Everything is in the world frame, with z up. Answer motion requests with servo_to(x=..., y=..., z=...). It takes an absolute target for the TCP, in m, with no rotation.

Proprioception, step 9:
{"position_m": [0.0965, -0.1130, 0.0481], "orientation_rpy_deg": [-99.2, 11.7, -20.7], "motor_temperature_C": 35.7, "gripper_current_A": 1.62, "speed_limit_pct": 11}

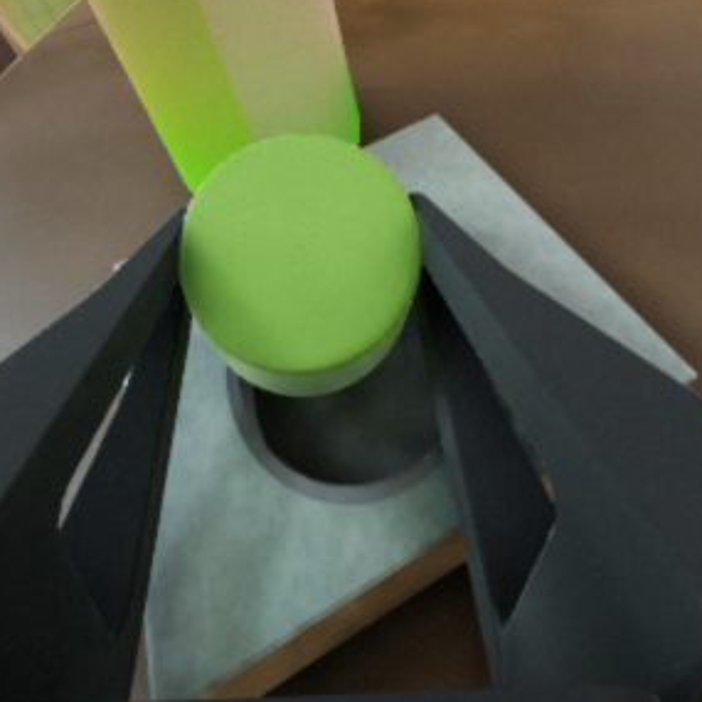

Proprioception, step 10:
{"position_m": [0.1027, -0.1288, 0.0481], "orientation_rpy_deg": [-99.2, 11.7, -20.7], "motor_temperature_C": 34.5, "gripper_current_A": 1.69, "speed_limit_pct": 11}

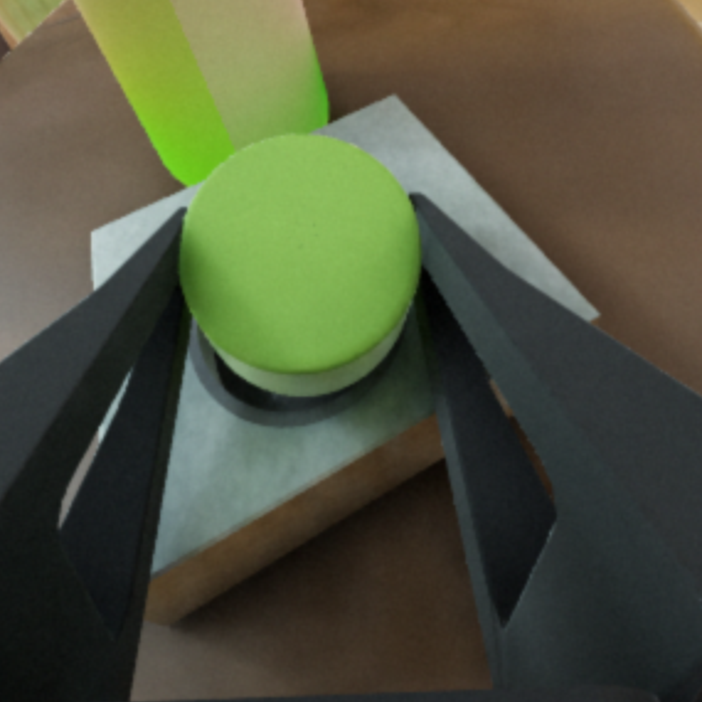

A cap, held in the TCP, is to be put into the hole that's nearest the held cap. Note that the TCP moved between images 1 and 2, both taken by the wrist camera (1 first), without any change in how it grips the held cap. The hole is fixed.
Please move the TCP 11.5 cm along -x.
servo_to(x=-0.0123, y=-0.1288, z=0.0481)
